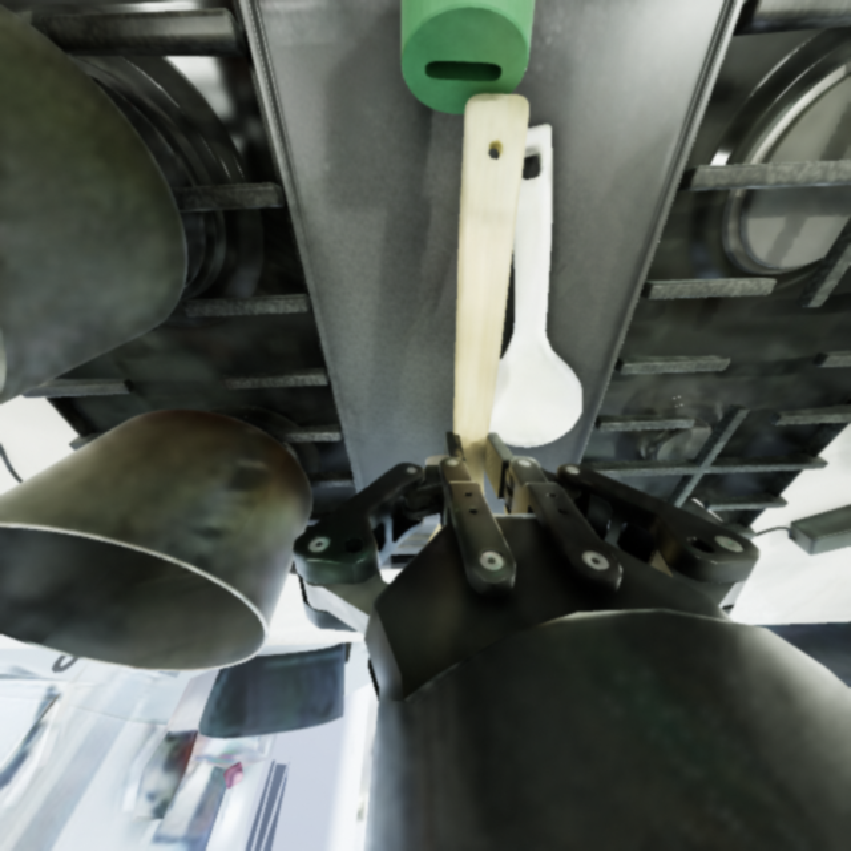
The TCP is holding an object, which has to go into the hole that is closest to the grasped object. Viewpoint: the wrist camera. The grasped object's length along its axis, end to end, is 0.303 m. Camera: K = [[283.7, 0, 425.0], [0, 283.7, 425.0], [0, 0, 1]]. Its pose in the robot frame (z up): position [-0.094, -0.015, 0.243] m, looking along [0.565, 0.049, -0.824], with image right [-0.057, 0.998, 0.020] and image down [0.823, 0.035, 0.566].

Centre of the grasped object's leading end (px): [497, 99]
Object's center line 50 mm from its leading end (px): [487, 240]
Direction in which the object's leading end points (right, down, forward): [0.01, -0.95, -0.31]
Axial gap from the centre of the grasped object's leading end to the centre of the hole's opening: 2 mm
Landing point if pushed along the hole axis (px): [498, 93]

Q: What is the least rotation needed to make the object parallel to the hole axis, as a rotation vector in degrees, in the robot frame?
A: [0, 1, -1]

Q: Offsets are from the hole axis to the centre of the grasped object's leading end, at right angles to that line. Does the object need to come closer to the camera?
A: Yes.

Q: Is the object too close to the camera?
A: No.

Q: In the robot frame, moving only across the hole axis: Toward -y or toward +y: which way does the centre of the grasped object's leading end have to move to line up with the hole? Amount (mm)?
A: -y, 16 mm

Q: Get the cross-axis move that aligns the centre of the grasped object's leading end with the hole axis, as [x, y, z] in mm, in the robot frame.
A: [-2.1, -15.7, 9.1]

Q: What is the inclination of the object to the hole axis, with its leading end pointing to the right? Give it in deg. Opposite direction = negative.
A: -1

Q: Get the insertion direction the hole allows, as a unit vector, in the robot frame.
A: [-0.97, -0.02, -0.26]

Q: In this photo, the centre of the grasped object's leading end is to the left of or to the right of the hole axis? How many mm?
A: Right, 14 mm

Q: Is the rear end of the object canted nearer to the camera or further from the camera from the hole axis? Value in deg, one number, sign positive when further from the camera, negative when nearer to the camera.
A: -1
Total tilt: 2 degrees
